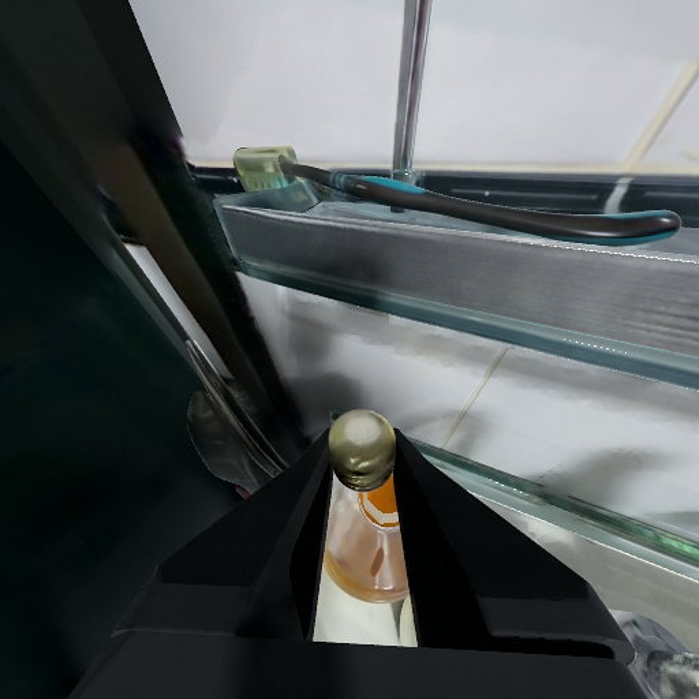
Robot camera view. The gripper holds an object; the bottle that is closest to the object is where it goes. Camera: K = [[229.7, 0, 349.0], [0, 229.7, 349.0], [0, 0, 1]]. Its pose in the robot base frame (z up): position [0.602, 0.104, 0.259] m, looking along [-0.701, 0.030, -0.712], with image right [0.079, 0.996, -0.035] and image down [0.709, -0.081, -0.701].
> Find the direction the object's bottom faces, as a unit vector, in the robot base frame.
[0.01, 0.01, -1.00]
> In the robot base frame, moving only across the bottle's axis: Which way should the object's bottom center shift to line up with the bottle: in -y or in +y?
+y
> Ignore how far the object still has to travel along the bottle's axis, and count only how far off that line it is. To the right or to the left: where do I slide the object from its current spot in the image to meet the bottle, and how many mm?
To the right, 12.8 mm
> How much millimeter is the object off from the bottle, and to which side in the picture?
12.8 mm to the left
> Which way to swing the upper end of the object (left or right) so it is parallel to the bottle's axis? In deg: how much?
1 deg right
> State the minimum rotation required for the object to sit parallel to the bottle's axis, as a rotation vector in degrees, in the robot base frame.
[0, 1, 0]
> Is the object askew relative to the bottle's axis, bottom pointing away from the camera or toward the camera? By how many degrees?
1 deg toward
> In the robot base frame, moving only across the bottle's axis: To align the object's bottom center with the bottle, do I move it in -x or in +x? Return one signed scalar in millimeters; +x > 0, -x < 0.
11.6
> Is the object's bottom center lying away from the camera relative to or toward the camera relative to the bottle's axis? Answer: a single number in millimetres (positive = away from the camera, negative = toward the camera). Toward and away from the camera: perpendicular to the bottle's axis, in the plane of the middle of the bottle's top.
8.2
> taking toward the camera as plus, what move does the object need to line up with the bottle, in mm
+8.2 mm
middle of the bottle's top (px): (387, 486)
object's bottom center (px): (362, 456)
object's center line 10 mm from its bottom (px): (362, 447)
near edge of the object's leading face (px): (356, 491)
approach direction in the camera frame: [0.04, 0.70, 0.71]
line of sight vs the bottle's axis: 15 deg
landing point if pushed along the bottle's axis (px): (362, 460)
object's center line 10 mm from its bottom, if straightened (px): (362, 448)
